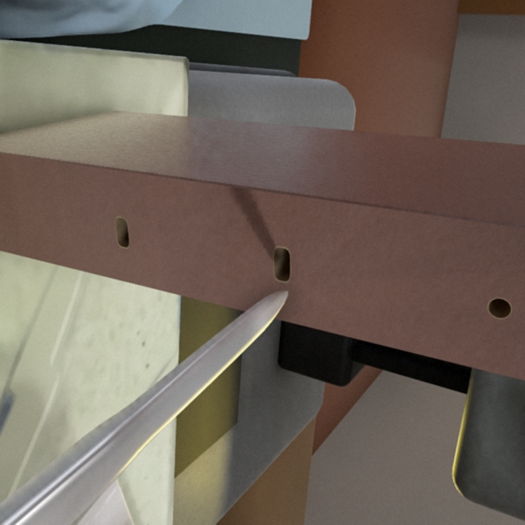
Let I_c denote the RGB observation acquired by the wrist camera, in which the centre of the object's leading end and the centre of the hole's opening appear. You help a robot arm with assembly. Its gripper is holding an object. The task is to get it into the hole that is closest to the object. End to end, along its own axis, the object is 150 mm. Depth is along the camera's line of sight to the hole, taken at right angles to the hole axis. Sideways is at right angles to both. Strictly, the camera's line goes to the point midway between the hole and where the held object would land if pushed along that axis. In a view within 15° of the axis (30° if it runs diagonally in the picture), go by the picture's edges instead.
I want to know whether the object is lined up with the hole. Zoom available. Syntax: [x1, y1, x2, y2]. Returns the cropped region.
[190, 230, 360, 400]
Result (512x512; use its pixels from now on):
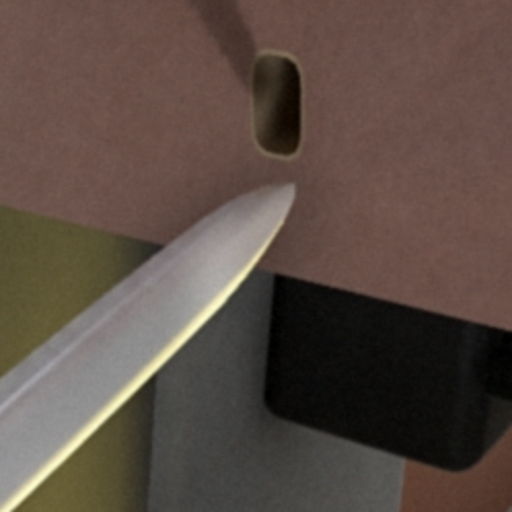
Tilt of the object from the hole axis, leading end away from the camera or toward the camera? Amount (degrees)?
away, 7°
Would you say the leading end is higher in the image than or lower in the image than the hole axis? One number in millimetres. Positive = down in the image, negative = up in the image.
+4.6
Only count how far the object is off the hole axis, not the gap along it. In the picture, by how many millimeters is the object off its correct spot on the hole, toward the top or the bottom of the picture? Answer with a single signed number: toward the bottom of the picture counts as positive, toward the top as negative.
+4.6 mm
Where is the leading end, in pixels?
(293, 189)
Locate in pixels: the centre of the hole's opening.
(277, 105)
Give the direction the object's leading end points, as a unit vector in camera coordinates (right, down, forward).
[0.40, -0.28, 0.87]
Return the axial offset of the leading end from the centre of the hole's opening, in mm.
2.5 mm
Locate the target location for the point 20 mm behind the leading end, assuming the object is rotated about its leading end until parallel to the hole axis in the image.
(116, 338)
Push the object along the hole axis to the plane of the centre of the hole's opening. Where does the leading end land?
(311, 174)
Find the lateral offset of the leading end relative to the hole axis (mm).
4.8 mm
